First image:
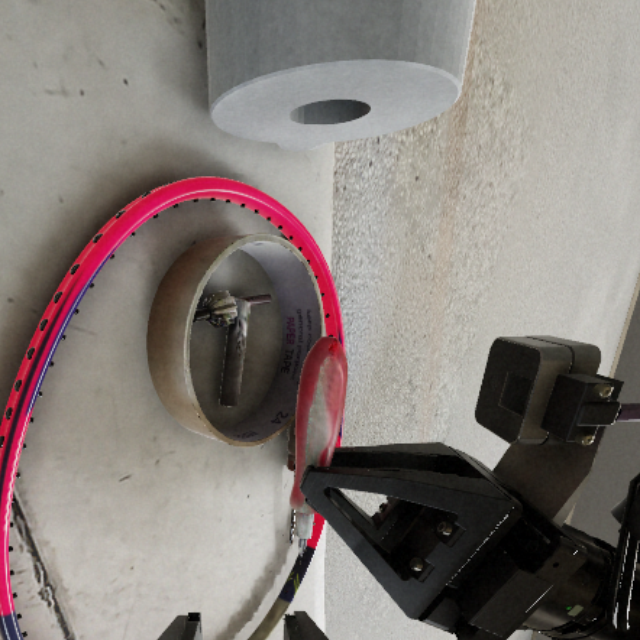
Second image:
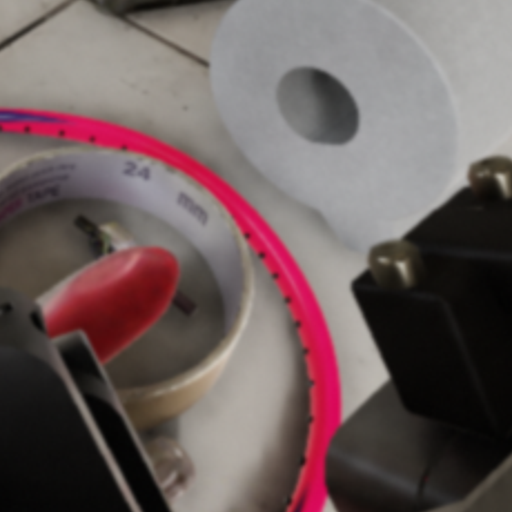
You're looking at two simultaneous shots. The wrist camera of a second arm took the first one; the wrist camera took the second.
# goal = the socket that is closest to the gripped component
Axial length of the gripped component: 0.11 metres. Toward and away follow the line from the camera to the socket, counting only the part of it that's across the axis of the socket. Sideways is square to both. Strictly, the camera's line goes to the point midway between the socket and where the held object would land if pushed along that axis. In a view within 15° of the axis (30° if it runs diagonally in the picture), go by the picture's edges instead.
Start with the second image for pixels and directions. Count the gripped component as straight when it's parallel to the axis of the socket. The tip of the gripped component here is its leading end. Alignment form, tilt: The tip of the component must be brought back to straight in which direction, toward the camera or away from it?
The tip must be brought back 3° away from the camera.

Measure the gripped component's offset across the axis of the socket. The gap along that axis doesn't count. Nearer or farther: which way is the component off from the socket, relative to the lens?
Nearer

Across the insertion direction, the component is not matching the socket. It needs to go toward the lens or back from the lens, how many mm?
Back from the lens, 3 mm.
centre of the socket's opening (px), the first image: (329, 113)
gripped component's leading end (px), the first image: (329, 336)
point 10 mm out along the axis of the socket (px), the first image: (326, 152)
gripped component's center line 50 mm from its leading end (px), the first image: (314, 451)
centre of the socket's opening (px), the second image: (315, 107)
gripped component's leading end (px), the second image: (171, 258)
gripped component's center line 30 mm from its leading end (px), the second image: (77, 325)
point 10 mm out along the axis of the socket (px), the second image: (293, 123)
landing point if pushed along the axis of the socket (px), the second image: (344, 128)
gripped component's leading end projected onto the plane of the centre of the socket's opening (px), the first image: (344, 119)
